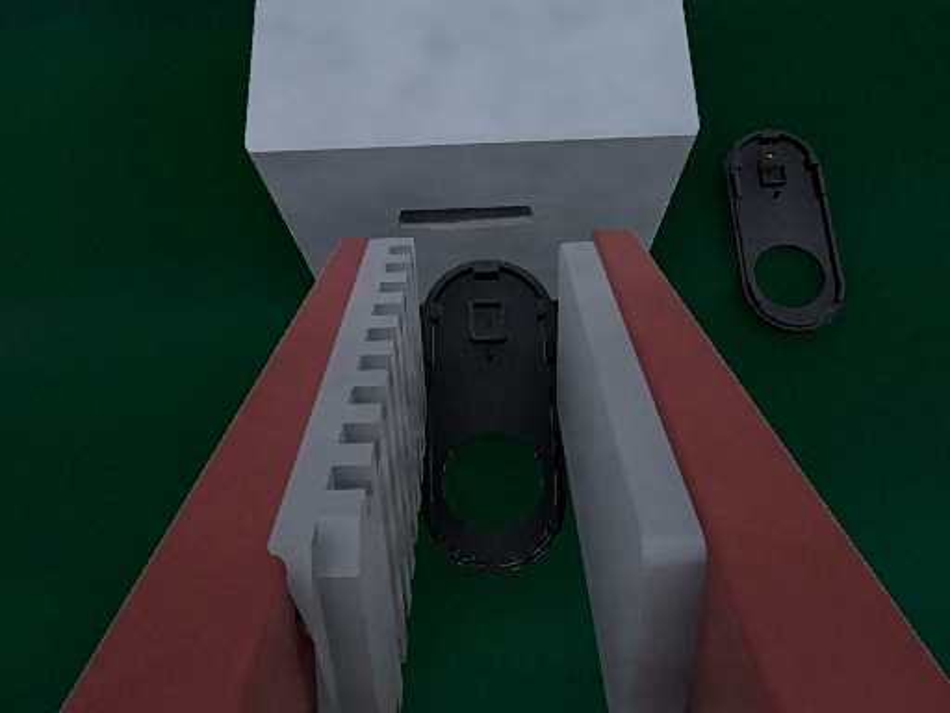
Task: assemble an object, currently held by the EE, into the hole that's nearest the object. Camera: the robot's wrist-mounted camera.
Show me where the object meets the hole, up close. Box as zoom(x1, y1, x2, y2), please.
zoom(270, 80, 810, 620)
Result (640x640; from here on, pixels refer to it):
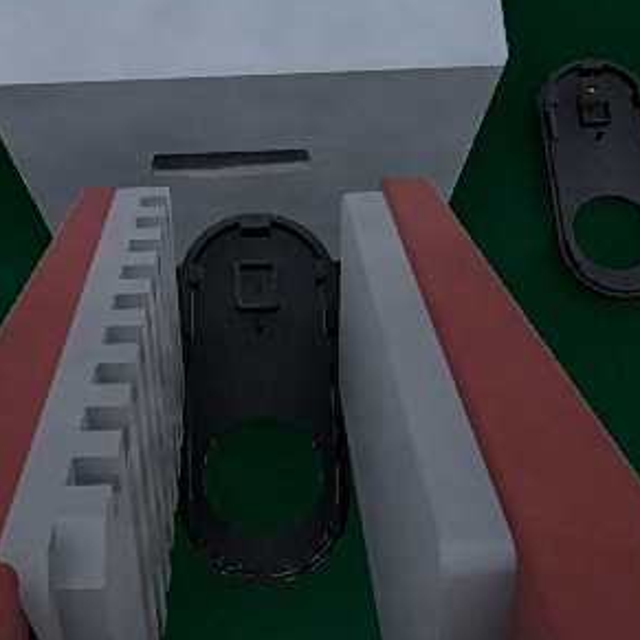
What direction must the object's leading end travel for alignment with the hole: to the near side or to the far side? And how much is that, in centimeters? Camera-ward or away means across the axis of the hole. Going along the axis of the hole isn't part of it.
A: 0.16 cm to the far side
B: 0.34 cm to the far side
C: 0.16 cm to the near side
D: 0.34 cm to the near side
B
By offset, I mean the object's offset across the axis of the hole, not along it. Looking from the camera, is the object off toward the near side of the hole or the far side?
Near side
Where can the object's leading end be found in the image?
(254, 212)
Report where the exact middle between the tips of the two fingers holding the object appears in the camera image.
(258, 296)
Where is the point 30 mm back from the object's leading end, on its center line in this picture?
(265, 548)
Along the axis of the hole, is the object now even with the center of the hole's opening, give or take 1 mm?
No
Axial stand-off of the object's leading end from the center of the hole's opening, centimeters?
0.68 cm
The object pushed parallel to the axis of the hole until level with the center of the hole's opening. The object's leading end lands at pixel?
(252, 146)
